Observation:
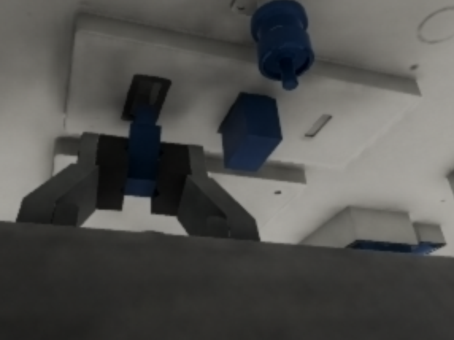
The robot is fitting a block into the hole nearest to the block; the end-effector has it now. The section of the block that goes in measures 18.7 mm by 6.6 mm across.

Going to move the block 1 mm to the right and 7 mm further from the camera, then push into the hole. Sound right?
No. That move goes the wrong way. Swing the block's rear end 4.7° further from the camera, pivoting on its leading end. Twist it 5.4° clockwise, as seen from its rear end. Shift the block 1 mm to the right and 7 mm nearer to the camera. Then push it straight in.

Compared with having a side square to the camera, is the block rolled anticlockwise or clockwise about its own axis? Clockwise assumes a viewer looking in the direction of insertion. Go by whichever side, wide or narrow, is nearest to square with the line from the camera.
clockwise

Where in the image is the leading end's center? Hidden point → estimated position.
(143, 122)

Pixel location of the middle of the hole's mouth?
(145, 100)

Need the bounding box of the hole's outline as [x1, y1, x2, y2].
[128, 79, 163, 119]

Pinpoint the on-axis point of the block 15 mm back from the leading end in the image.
(141, 158)

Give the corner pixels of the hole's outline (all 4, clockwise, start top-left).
(140, 79), (163, 83), (149, 119), (128, 116)

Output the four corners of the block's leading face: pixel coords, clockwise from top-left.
(136, 102), (156, 105), (149, 140), (130, 138)

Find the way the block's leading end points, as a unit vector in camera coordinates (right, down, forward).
[-0.02, -0.81, 0.59]

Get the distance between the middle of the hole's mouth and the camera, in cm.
15.4 cm

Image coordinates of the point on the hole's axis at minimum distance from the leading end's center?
(145, 109)

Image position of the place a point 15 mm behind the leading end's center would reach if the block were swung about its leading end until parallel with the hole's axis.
(142, 160)

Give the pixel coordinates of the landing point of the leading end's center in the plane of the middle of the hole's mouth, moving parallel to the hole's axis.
(143, 113)

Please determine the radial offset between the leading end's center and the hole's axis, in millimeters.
7
